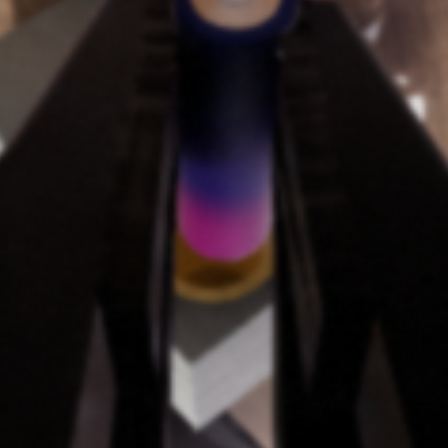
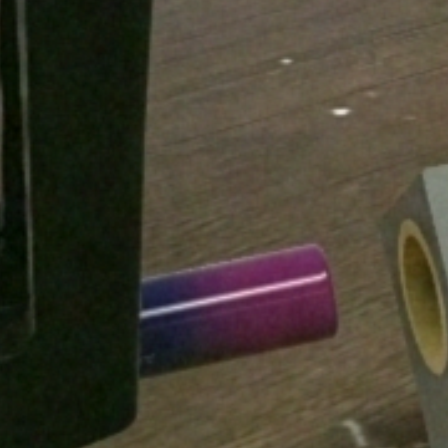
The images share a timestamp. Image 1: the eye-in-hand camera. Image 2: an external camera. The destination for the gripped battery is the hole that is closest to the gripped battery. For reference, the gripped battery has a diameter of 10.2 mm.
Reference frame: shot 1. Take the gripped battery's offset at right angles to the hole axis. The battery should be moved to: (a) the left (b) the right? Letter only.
a

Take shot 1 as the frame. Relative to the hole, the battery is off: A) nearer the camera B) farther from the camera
A

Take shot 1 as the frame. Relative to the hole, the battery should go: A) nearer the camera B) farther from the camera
B
